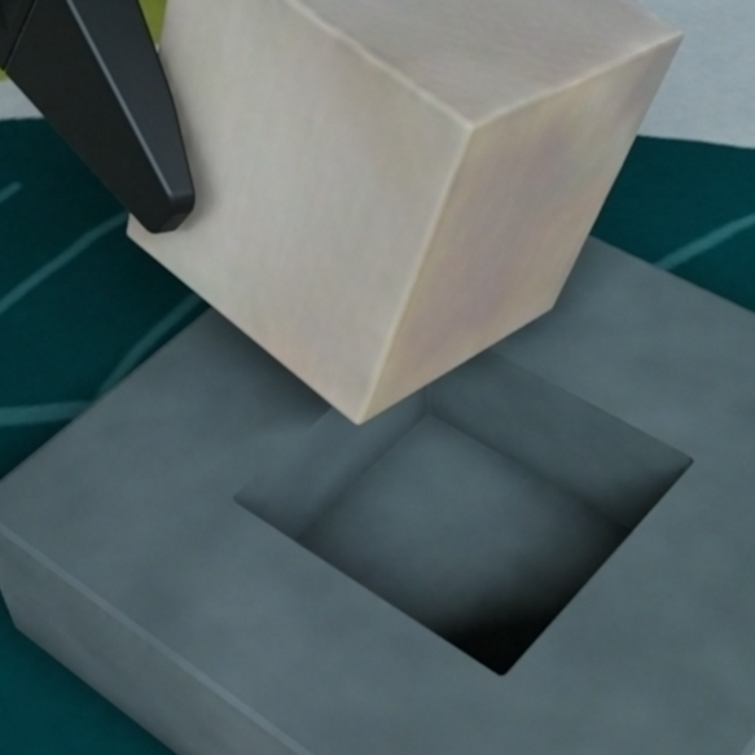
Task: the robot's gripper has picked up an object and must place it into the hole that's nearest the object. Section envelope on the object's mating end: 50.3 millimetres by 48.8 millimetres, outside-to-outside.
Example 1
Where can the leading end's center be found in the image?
(344, 273)

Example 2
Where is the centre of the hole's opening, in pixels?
(463, 479)

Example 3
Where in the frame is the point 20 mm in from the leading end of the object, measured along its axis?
(378, 169)

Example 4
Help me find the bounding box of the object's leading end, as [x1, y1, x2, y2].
[124, 146, 552, 432]

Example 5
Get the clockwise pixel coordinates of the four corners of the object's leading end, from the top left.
(124, 235), (331, 146), (552, 309), (360, 432)

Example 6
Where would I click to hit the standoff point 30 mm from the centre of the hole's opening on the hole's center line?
(472, 340)

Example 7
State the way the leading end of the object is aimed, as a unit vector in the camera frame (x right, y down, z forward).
[-0.23, 0.65, 0.72]

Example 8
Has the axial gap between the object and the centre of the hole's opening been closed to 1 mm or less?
No

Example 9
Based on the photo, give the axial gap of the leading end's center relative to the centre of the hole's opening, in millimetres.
15

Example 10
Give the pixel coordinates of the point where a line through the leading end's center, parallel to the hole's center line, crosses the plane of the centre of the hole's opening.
(347, 342)

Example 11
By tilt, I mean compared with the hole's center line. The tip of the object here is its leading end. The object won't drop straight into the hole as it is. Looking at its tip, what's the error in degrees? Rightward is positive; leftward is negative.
-16°

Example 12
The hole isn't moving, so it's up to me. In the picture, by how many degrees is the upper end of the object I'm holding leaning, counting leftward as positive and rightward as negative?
-16°

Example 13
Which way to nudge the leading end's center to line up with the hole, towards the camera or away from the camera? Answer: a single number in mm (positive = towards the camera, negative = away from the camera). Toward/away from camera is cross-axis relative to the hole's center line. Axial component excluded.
29

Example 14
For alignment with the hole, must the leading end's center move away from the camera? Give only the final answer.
No

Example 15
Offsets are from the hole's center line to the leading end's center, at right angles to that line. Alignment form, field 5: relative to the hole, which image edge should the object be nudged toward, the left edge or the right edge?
Right edge

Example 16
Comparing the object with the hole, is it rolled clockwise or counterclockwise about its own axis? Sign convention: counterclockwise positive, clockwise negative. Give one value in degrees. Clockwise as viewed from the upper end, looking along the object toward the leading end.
-3

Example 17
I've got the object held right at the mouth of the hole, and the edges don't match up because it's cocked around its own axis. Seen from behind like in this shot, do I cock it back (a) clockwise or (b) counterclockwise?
b

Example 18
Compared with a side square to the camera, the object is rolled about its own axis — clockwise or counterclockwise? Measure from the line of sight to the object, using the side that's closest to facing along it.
Clockwise

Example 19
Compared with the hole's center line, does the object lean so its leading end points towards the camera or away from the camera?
Towards
